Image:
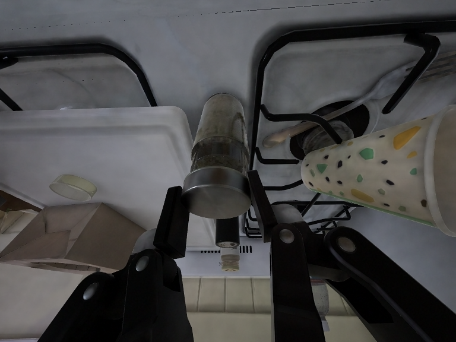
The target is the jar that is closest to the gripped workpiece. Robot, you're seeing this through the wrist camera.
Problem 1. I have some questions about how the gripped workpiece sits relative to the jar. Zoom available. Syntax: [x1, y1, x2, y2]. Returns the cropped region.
[180, 120, 300, 240]
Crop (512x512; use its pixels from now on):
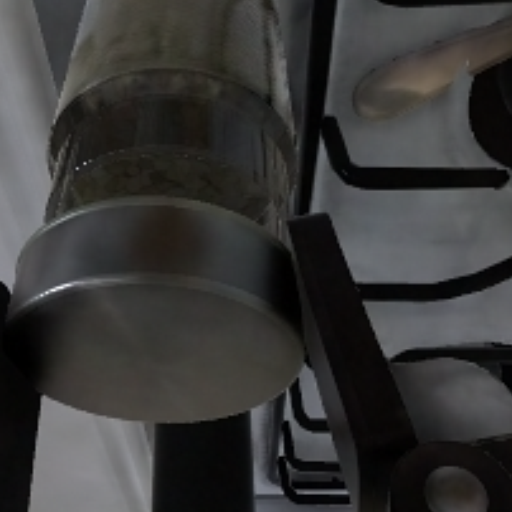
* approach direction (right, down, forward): [0.01, -0.74, 0.67]
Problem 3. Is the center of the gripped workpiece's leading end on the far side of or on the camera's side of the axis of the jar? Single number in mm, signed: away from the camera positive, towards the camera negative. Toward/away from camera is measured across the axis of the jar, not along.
8
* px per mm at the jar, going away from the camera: 4.1
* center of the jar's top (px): (169, 239)
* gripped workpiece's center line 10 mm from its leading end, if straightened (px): (156, 342)
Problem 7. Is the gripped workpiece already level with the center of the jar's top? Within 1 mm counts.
no
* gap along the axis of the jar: 4 mm
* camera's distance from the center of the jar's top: 9.6 cm
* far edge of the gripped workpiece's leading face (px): (156, 355)
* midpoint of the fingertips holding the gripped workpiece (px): (152, 276)
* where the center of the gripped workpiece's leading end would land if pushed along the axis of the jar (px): (161, 270)
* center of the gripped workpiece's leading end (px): (160, 288)
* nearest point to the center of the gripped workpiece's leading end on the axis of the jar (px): (167, 257)
